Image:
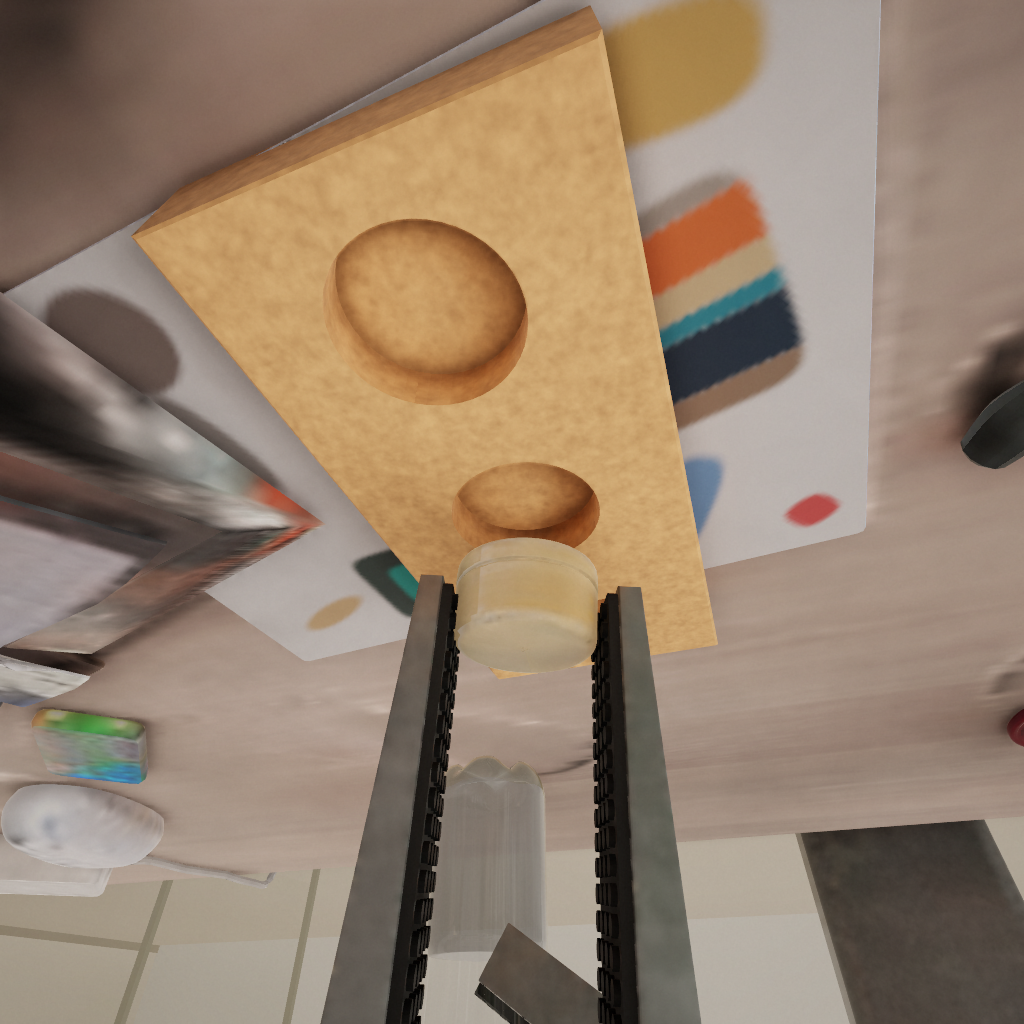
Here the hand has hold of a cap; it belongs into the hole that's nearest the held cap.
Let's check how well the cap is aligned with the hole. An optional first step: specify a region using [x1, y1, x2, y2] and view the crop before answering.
[340, 410, 650, 720]
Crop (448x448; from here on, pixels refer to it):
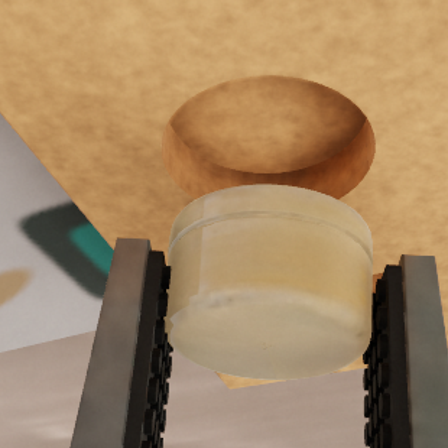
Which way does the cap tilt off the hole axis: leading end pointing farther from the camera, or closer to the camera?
Closer
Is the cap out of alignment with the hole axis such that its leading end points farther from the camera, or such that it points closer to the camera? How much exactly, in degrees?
6 degrees closer
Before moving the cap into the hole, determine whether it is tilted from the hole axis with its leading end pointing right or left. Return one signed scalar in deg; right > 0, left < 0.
3
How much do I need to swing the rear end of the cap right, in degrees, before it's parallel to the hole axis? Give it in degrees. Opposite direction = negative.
3
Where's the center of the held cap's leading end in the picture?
(270, 237)
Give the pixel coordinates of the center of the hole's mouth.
(268, 153)
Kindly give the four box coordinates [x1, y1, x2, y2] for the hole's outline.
[161, 75, 375, 217]
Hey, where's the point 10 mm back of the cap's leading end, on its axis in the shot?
(268, 298)
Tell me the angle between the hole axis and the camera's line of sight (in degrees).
49
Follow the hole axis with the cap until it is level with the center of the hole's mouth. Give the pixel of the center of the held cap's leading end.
(269, 153)
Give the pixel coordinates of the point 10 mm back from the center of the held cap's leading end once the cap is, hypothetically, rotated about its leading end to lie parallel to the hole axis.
(271, 295)
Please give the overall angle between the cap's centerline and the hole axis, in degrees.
6
